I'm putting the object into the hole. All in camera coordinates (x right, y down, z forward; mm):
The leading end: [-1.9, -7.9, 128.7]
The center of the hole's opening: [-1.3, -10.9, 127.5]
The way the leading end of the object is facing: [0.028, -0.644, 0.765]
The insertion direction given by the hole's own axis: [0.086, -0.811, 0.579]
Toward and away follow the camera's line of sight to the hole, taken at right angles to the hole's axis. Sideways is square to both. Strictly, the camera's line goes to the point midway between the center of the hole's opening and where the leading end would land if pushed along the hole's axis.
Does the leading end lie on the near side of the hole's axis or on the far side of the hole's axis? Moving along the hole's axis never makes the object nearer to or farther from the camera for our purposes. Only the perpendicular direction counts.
Far side
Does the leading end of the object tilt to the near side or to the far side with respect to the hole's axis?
Far side
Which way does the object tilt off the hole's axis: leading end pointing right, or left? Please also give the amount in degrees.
2 degrees left
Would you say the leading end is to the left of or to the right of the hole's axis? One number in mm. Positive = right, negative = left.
-0.2
